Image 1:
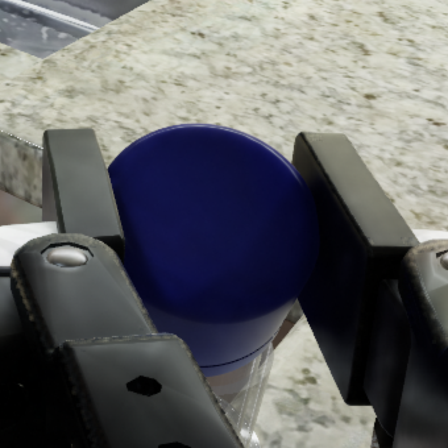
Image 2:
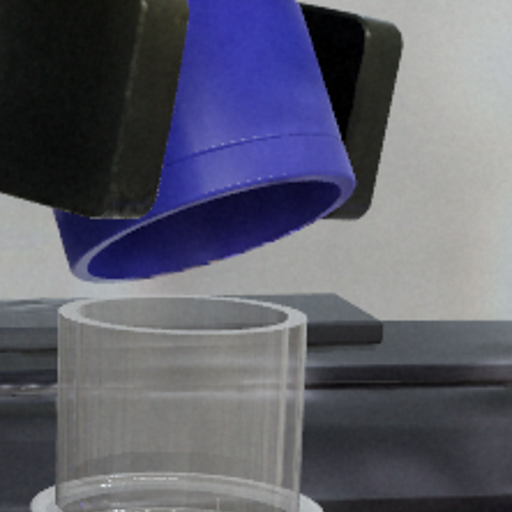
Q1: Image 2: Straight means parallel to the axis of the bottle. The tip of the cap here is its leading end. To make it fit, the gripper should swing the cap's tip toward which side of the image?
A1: Left
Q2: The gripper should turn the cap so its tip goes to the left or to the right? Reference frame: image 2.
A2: So the tip goes to the left.
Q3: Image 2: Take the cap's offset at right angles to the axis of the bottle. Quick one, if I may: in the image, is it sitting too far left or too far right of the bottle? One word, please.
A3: right
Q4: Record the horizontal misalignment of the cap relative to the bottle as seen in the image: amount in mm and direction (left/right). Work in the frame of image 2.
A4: 2.9 mm right
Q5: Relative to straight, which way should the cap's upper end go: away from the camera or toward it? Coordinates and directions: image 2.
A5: Its upper end should go toward the camera.
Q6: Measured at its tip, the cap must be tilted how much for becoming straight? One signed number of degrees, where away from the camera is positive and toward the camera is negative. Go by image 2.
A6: +20.2°
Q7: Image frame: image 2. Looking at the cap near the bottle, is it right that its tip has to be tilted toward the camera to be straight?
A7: No
